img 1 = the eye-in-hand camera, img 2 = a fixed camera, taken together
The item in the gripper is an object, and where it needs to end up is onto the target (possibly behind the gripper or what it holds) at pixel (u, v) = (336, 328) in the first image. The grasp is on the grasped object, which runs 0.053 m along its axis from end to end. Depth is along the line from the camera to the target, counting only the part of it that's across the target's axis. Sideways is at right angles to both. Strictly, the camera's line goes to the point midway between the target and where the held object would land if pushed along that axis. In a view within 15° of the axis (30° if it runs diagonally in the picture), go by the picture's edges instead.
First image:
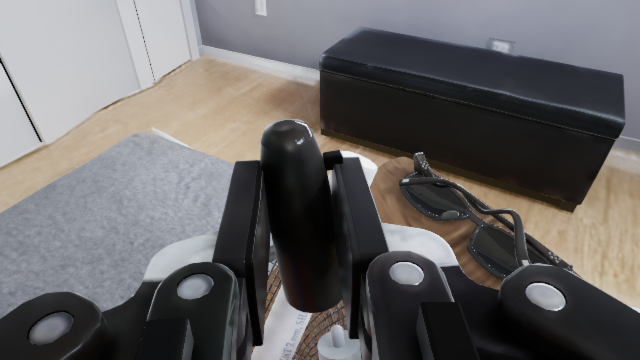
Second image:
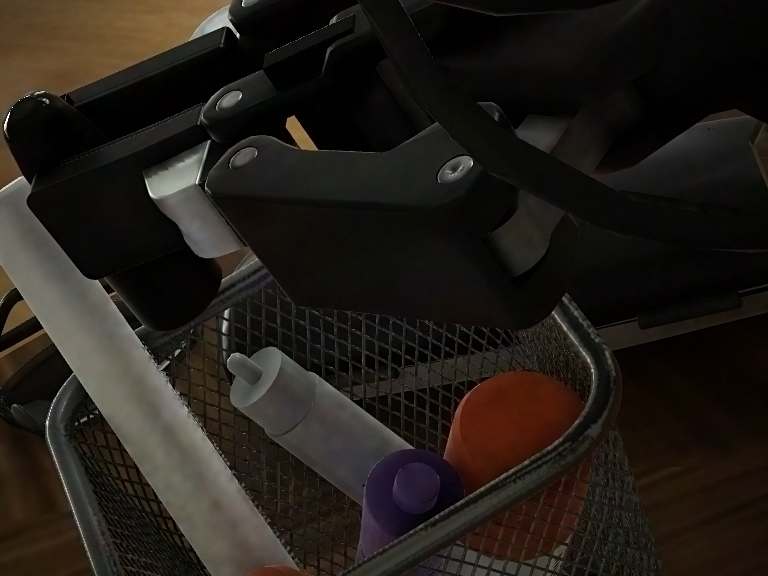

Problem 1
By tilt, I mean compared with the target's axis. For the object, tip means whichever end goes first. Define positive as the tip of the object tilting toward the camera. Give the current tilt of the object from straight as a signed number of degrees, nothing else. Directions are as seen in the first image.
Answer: 5
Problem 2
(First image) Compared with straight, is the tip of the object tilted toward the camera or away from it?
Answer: The tip is tilted 5° toward the camera.
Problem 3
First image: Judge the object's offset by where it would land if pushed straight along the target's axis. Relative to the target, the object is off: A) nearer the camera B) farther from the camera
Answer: A
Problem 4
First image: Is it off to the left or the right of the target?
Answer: left
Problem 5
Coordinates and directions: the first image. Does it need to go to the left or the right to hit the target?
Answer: right
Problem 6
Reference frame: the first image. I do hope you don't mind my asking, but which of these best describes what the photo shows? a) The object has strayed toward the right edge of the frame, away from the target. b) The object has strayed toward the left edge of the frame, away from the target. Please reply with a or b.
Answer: b
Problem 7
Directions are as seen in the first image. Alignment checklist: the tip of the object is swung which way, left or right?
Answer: right
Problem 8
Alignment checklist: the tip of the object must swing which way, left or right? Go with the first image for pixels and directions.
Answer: left
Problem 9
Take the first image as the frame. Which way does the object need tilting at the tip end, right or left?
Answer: Left
